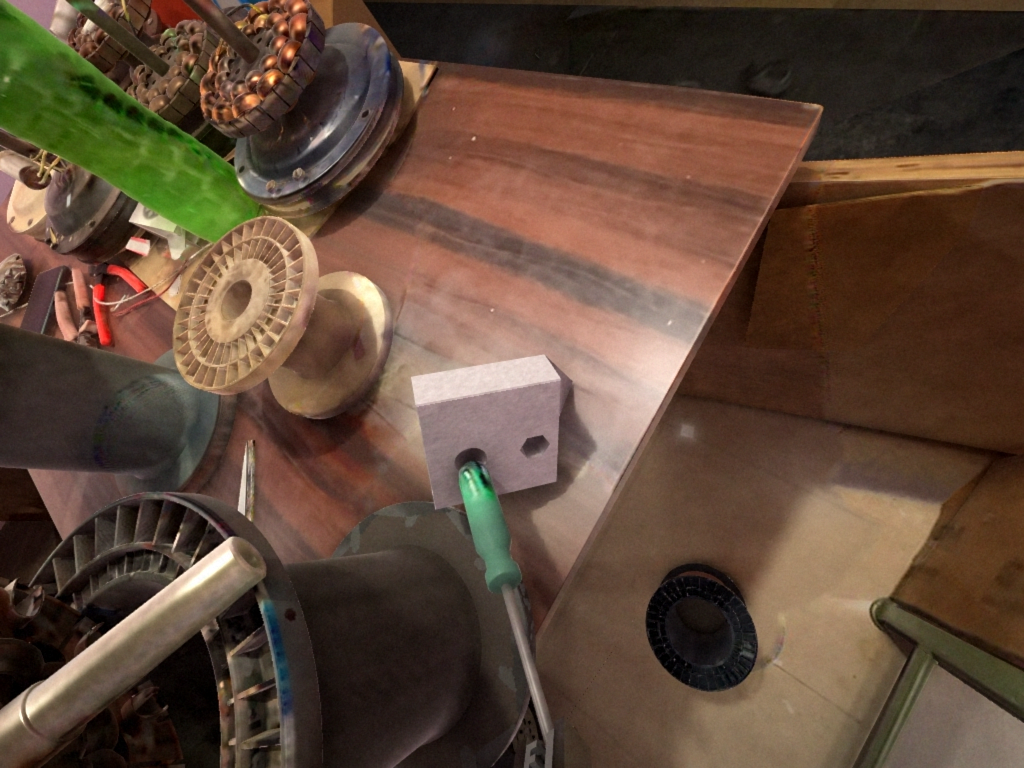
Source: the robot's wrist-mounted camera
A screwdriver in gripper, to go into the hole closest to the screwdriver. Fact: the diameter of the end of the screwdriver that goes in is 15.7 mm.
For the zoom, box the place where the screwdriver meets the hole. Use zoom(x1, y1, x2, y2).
zoom(400, 420, 540, 560)
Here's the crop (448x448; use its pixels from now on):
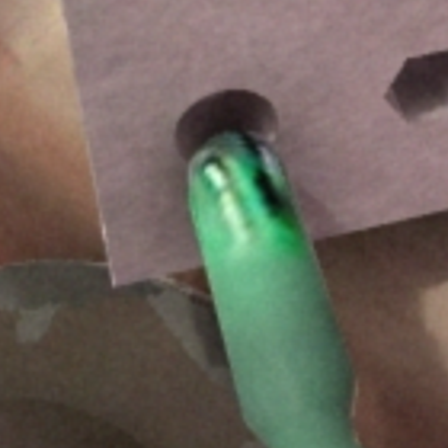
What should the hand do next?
Move the screwdriver 0.6 mm right and 3.0 mm closer to the camera. Then slide it straight in.
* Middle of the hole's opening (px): (226, 130)
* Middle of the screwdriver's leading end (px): (229, 155)
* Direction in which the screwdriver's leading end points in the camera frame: [-0.28, -0.52, 0.81]
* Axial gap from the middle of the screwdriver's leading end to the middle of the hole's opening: 2.3 mm
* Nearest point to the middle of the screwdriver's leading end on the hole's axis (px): (229, 140)
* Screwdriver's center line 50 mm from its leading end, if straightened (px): (304, 420)
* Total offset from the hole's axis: 3.1 mm
